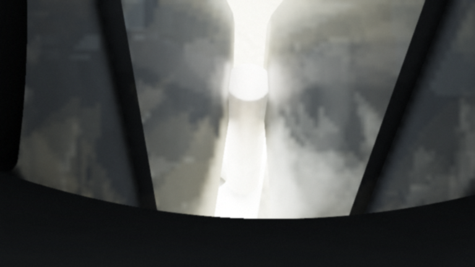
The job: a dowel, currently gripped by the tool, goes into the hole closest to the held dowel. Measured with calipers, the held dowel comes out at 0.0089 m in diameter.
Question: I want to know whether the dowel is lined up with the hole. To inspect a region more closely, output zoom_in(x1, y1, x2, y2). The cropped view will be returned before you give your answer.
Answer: zoom_in(180, 100, 330, 250)
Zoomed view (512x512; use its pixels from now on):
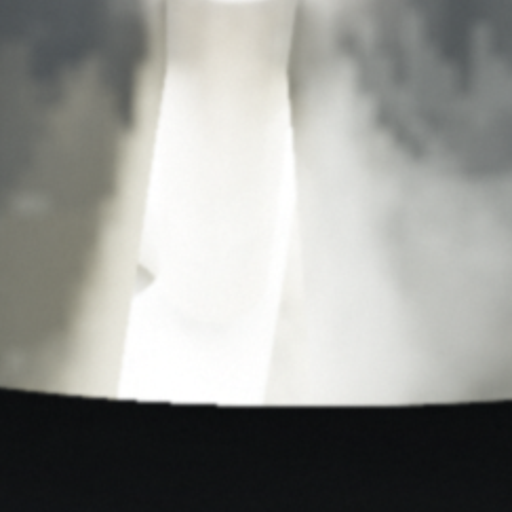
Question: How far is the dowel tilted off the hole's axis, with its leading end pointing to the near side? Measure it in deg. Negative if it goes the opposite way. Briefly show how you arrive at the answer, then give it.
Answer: Leading end at (214, 273)
30 mm back along its center line: (225, 90)
If it were straight, that would be at (226, 95)
The difference has a component of 4.8 px to the far side
At about 13.44 px/mm, that's 4.8 / 13.44 = 0.4 mm
Its rear end leans asin(0.4 / 30) = 1° that way, so its leading end points to the near side
=> 1
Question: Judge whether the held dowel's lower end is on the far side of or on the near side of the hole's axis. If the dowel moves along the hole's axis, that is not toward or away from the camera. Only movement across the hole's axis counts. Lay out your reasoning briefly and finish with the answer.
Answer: Leading end at (214, 273), hole at (107, 244)
Gap along the axis ≈ 3.6 mm
Pushed straight in, it lands at (213, 290)
Its miss has a component of 46.7 px to the near side
Scale that way ≈ 11.13 px/mm
Offset = 46.7 / 11.13 = 4.2 mm
=> near side
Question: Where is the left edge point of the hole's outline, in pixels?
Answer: (45, 244)
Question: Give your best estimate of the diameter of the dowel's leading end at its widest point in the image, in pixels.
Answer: 109
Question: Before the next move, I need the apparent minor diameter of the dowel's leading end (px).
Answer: 101
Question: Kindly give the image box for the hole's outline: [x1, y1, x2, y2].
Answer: [45, 188, 168, 301]
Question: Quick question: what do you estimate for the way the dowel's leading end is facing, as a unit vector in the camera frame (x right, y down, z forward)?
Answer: [-0.01, 0.48, 0.88]
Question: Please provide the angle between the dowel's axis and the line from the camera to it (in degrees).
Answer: 23
